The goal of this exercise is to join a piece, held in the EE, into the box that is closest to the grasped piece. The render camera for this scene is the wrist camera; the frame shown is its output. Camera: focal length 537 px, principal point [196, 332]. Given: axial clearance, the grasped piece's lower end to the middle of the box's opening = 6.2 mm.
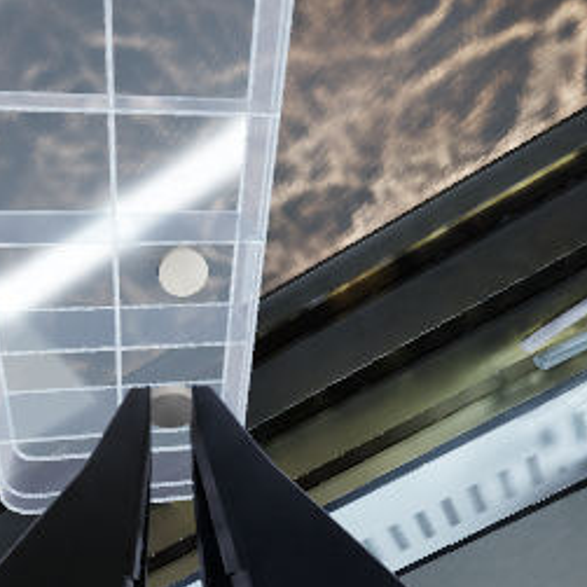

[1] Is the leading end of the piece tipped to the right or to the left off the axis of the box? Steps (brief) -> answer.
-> Leading end at [170, 398]
10 mm back along its center line: [172, 434]
If it were straight, that would be at [176, 427]
The difference has a component of 5.5 px to the left
At about 4.74 px/mm, that's 5.5 / 4.74 = 1.2 mm
Its rear end leans asin(1.2 / 10) = 7° that way, so its leading end points to the right
Answer: Right

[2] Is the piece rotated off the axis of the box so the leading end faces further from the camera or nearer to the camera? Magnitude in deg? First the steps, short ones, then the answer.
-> If it were straight, the piece would be seen about 38° from end-on
It's seen about 50° from end-on
Its rear end leans 50 - 38 = 12° further from the camera, so its leading end points nearer to the camera
Answer: Nearer, 12 degrees

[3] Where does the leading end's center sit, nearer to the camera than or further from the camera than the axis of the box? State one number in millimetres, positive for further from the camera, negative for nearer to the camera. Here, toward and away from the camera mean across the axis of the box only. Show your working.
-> Leading end at [170, 398], box at [185, 389]
Gap along the axis ≈ 6.2 mm
Pushed straight in, it lands at [167, 382]
Its miss has a component of 10.6 px nearer to the camera
Scale that way ≈ 3.37 px/mm
Offset = 10.6 / 3.37 = 3.1 mm
Answer: -3.1
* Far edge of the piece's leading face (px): [175, 414]
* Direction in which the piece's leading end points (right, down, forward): [-0.08, -0.67, 0.73]
